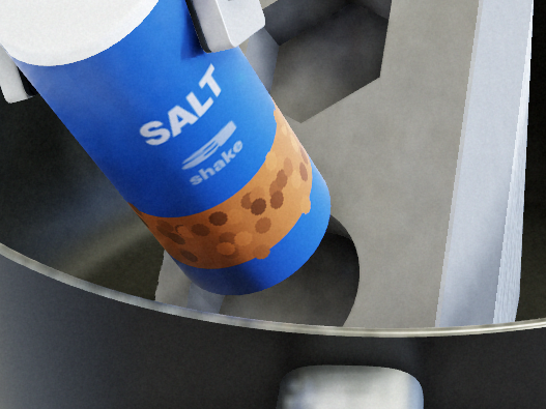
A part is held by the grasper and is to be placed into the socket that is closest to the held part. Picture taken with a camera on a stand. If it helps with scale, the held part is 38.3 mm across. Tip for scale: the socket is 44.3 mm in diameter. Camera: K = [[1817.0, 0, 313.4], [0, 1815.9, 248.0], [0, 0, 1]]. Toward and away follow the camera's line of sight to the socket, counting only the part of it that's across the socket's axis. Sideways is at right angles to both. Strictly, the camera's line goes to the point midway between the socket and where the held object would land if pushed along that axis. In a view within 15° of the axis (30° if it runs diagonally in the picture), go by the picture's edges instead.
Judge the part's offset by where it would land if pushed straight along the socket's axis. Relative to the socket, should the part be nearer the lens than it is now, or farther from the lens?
Nearer

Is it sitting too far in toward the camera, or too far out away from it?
Too far out away from it

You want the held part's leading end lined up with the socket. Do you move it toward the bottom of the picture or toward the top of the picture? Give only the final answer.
Down
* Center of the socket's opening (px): (271, 288)
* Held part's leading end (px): (253, 225)
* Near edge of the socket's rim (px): (327, 344)
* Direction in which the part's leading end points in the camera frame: [0.36, 0.52, 0.77]

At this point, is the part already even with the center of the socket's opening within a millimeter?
No
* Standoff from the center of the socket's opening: 13.4 mm
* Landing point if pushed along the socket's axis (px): (278, 250)
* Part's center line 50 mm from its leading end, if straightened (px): (147, 118)
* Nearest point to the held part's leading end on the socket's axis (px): (246, 264)
